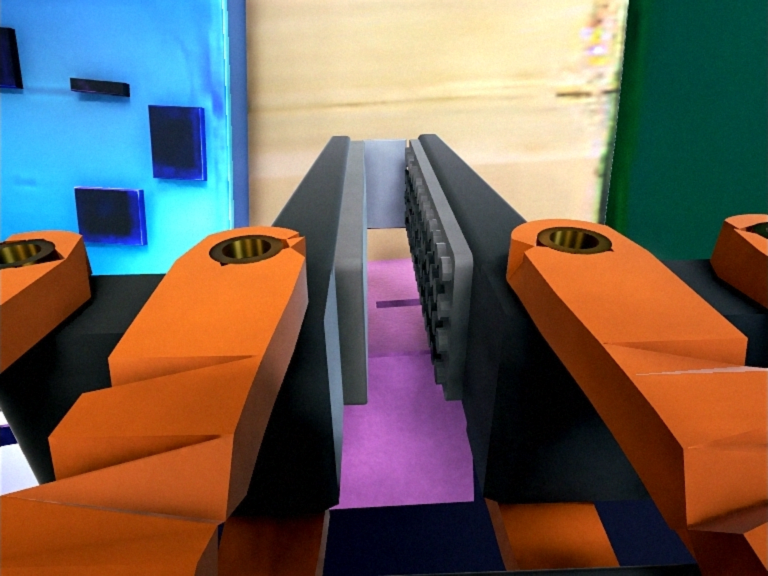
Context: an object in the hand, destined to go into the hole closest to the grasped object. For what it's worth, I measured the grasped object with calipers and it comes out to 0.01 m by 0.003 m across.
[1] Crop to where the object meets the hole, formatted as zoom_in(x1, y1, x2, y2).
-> zoom_in(220, 90, 490, 360)
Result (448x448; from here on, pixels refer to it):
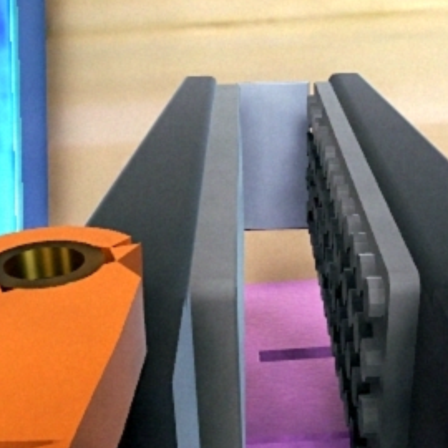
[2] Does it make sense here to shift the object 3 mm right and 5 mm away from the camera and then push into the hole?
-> No. Swing the object's rear end 3 degrees left, pivoting on its leading end. Twist it 3 degrees clockwise, as seen from its rear end. Then make that move, and guide it straight in.
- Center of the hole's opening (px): (300, 353)
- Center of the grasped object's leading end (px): (274, 228)
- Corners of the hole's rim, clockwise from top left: (258, 351), (342, 345), (345, 356), (257, 362)
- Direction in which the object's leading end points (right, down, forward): [0.02, 0.97, 0.24]
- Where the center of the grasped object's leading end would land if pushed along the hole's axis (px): (284, 364)
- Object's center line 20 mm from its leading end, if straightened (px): (264, 82)
